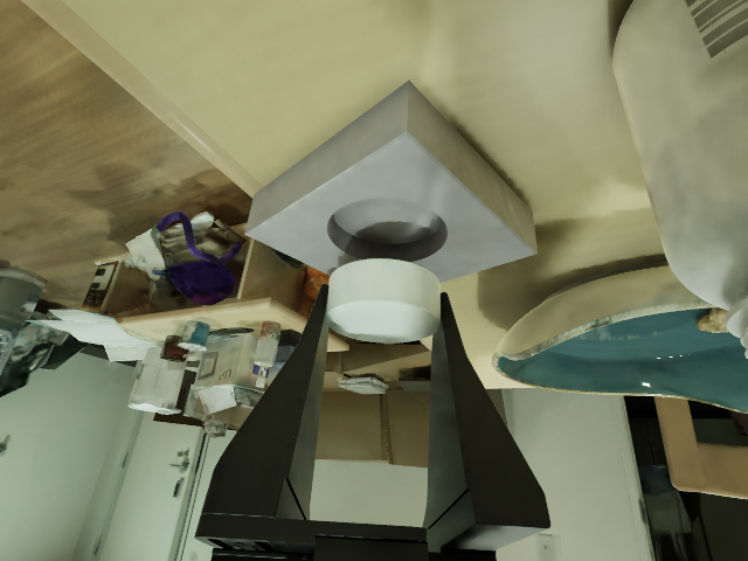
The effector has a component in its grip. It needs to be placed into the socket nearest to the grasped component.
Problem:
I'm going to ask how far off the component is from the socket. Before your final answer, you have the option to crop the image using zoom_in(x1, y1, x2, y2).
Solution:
zoom_in(300, 150, 510, 360)
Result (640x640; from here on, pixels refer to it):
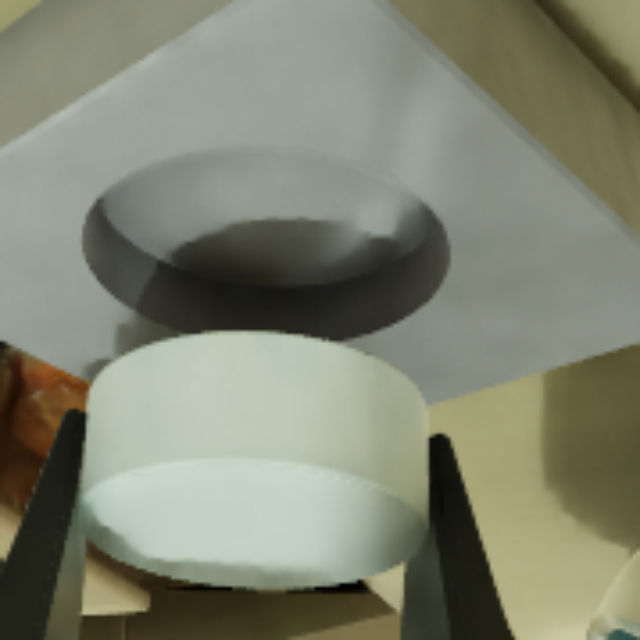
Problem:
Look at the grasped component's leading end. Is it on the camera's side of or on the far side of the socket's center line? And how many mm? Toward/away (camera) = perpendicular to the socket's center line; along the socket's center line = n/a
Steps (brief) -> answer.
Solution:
Leading end at [256, 414], socket at [264, 260]
Gap along the axis ≈ 15.6 mm
Pushed straight in, it lands at [263, 312]
Its miss has a component of 51.7 px away from the camera
Scale that way ≈ 3.9 px/mm
Offset = 51.7 / 3.9 = 13.3 mm
Final answer: far side, 13.3 mm
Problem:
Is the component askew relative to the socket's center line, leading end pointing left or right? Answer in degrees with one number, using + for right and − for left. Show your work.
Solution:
Leading end at [256, 414]
10 mm back along its center line: [253, 484]
If it were straight, that would be at [252, 484]
The difference has a component of 0.9 px right
At about 7.82 px/mm, that's 0.9 / 7.82 = 0.1 mm
Its tail end leans asin(0.1 / 10) = 1° that way, so its leading end points left
Final answer: -1
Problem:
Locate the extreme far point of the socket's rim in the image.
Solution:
[259, 346]
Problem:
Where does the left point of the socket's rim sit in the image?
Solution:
[82, 249]
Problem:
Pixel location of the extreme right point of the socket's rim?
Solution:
[448, 271]
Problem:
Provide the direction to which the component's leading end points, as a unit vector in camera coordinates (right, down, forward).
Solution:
[0.06, -0.89, 0.45]
